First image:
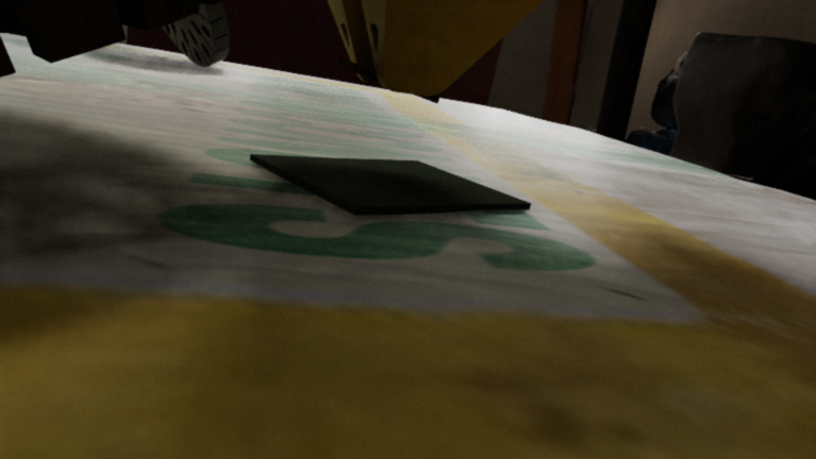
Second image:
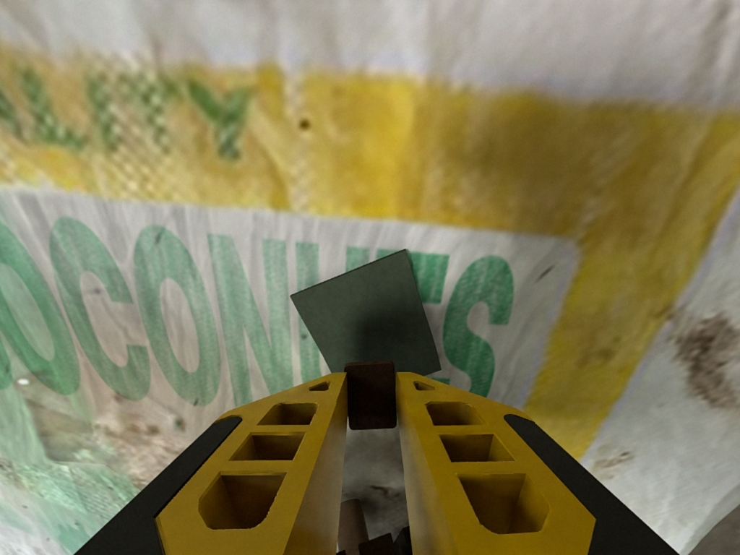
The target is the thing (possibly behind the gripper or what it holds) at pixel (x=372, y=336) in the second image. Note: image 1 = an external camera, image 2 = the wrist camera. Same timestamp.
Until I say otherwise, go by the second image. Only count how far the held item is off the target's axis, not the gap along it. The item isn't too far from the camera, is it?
Yes, it is.

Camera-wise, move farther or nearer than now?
Nearer

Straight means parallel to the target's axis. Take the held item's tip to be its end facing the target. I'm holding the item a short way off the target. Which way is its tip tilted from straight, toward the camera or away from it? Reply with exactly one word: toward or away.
away
